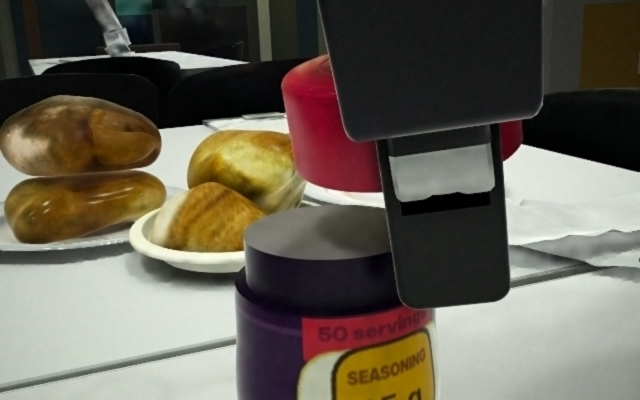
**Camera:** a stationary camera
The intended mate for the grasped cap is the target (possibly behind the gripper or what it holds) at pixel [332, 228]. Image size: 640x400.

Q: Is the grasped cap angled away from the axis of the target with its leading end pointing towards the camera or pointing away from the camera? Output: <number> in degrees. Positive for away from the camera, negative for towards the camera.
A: +7.4
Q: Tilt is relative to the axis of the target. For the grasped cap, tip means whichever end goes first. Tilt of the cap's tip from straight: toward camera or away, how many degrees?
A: Away, 7.4°
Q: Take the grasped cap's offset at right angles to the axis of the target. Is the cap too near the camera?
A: Yes
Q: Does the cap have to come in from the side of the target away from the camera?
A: No
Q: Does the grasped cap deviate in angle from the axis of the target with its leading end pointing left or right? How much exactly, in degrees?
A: 7.0° right
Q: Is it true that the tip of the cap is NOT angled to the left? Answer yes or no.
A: yes
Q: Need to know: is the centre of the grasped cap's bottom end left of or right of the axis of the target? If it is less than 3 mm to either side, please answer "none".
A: right
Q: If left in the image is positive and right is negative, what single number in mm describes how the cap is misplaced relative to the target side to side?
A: -17 mm
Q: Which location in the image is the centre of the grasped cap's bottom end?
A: [406, 148]
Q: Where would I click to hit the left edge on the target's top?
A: [243, 230]
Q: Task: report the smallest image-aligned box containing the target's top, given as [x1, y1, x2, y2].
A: [244, 204, 421, 259]
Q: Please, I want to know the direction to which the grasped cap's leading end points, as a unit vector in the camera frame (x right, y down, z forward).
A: [0.17, 0.91, 0.37]
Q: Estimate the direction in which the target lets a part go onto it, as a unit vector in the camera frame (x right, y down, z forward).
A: [0.04, 0.96, 0.26]
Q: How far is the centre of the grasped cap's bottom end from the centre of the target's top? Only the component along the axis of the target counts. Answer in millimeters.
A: 19 mm
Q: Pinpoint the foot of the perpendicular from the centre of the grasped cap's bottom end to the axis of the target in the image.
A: [329, 149]
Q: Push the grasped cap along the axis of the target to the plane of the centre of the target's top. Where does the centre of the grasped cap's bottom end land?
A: [406, 229]
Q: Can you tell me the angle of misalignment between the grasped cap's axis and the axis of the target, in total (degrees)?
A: 10.2
